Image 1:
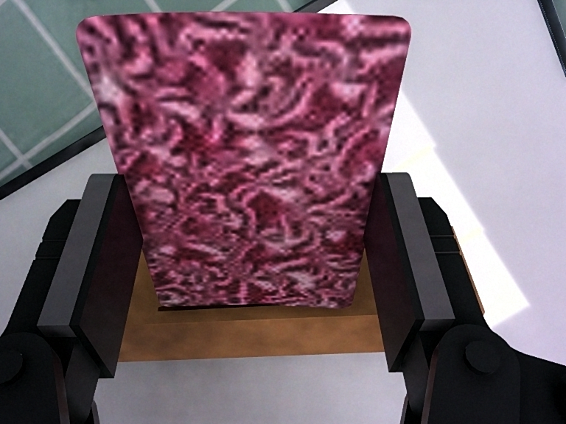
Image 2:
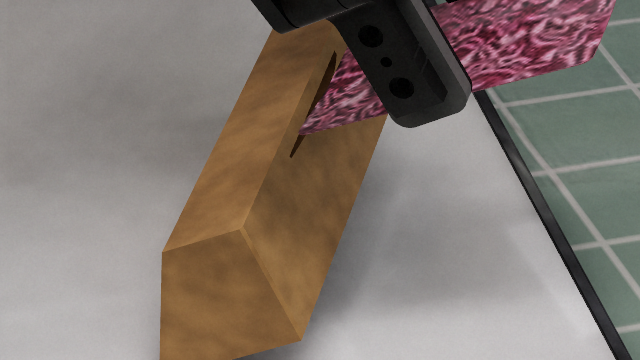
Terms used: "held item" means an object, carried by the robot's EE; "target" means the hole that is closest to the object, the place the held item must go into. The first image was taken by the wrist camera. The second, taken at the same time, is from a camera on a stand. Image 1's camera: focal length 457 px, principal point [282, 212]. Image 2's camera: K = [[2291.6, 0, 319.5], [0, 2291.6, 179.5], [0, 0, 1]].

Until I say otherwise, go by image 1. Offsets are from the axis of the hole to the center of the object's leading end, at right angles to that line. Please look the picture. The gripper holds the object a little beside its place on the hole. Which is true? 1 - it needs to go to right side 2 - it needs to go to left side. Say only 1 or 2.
2
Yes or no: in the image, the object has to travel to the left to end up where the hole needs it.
Yes
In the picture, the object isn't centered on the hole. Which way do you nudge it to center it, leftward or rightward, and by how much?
Leftward, 2.1 mm
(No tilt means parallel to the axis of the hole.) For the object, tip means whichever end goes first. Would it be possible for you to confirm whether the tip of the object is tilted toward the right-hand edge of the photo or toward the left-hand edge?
It is tilted toward the left-hand edge.
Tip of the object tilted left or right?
Left
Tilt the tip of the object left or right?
Right
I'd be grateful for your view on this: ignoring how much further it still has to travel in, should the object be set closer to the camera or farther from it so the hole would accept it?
farther
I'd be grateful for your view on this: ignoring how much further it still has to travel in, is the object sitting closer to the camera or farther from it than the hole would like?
closer
